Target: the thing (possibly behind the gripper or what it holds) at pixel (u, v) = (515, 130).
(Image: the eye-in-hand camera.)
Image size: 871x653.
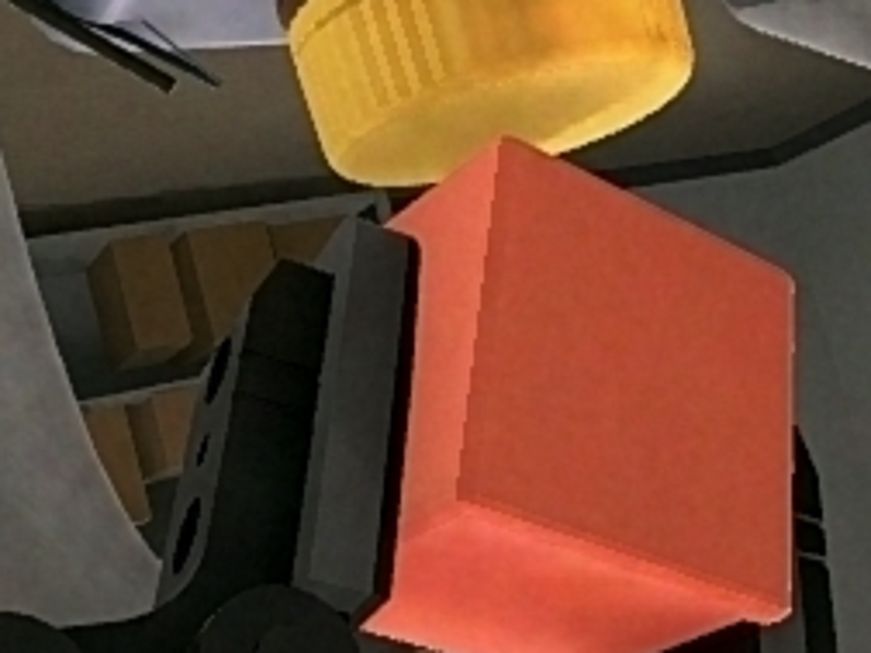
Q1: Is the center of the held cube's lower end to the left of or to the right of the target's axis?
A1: left
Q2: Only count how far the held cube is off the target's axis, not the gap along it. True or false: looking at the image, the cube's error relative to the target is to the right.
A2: False
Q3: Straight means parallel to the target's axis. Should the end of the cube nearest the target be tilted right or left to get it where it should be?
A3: left
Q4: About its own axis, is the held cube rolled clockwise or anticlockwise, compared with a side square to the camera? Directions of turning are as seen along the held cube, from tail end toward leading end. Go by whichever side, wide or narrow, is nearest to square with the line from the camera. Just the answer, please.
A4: clockwise
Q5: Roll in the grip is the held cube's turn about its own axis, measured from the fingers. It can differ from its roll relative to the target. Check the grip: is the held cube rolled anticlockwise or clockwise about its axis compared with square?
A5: clockwise
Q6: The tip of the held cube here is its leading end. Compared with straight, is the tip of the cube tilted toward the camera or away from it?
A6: The tip is tilted 25° away from the camera.
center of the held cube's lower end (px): (548, 274)
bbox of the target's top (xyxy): [335, 61, 694, 190]
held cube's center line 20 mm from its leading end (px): (530, 456)
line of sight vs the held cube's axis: 59°
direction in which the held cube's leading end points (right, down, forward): [0.08, -0.88, 0.47]
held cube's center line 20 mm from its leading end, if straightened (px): (601, 466)
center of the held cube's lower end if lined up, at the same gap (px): (554, 272)
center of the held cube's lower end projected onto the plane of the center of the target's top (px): (509, 132)
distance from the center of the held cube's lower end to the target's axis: 0.07 cm
